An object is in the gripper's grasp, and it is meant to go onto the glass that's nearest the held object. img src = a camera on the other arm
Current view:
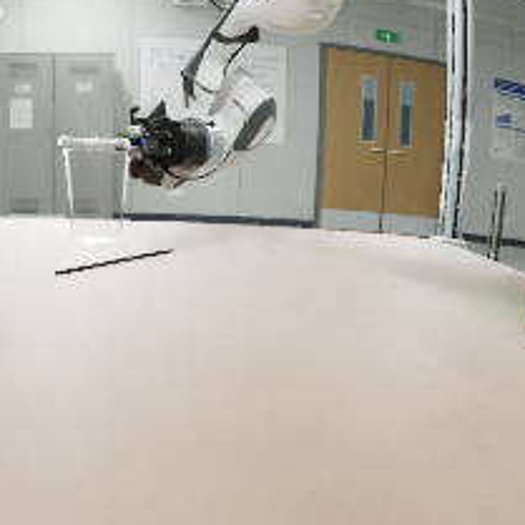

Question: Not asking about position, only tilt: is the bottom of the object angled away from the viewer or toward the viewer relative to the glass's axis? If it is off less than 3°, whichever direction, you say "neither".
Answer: neither
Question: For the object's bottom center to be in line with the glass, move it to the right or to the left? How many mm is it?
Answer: Can't tell exactly from this view: probably between 5.0 mm left and 11.0 mm right. I'd look again from closer, or from another side.
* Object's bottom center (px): [93, 145]
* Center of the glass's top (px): [97, 148]
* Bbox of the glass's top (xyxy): [63, 148, 130, 149]
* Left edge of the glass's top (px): [63, 148]
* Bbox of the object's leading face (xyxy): [58, 144, 128, 147]
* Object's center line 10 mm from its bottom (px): [93, 138]
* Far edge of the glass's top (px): [97, 148]
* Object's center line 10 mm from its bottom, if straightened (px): [93, 138]
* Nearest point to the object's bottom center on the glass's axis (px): [97, 145]
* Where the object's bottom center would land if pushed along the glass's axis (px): [93, 149]
